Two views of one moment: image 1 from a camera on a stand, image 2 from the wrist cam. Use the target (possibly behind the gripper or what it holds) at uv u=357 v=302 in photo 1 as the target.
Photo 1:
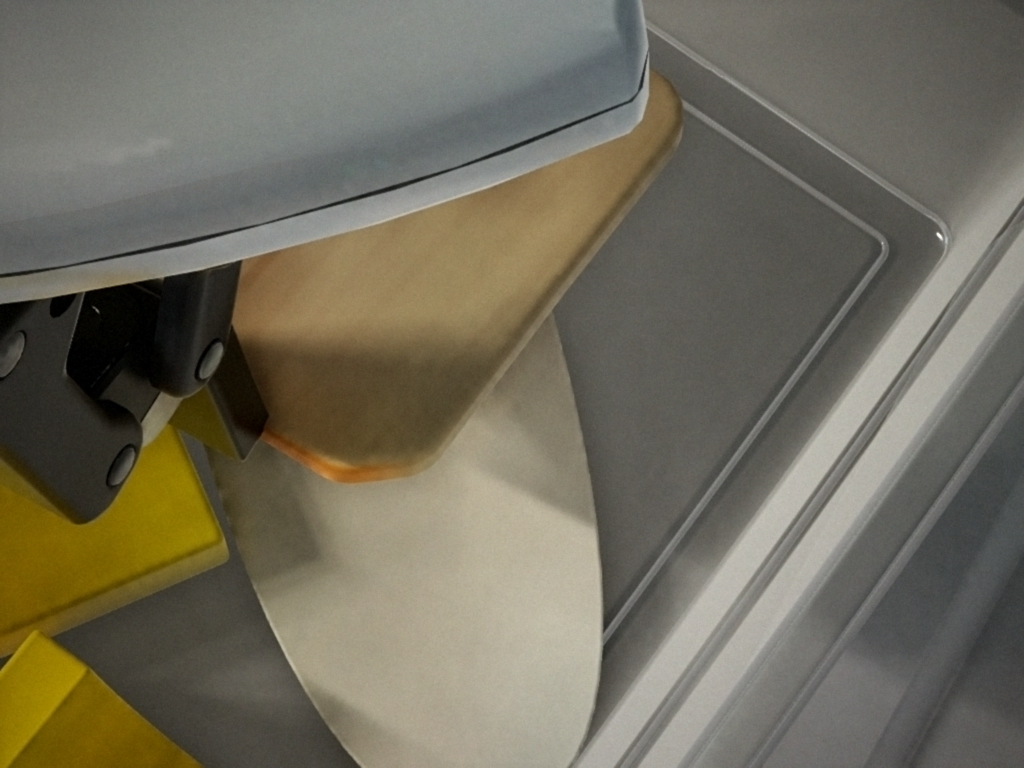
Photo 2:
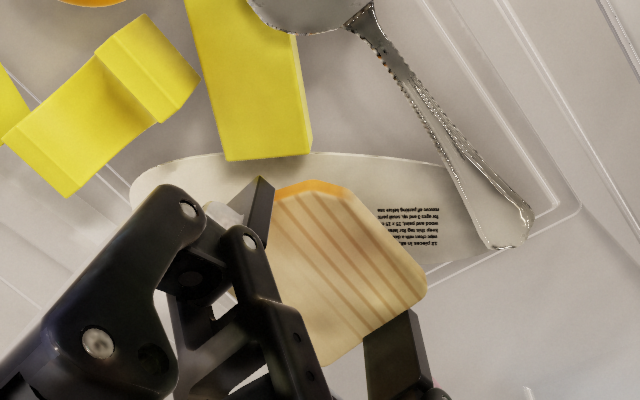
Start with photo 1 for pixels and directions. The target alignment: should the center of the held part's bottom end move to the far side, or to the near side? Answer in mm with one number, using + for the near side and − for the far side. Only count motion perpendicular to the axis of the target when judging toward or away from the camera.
3.9
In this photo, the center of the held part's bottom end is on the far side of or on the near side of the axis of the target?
Far side
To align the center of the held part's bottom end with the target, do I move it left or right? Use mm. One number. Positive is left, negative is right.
3.2
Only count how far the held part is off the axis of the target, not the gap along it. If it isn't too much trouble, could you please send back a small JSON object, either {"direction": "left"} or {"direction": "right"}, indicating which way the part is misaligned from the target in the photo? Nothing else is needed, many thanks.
{"direction": "right"}
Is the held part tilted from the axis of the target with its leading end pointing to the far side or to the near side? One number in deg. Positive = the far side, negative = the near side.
-1
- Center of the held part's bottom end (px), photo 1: (369, 205)
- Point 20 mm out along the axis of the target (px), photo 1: (352, 258)
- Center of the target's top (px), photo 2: (315, 212)
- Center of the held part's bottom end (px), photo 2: (316, 267)
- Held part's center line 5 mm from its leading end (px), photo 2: (315, 276)
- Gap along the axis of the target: 30.2 mm
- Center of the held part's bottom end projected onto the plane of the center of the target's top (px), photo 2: (323, 220)
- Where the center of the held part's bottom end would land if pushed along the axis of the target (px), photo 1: (376, 275)
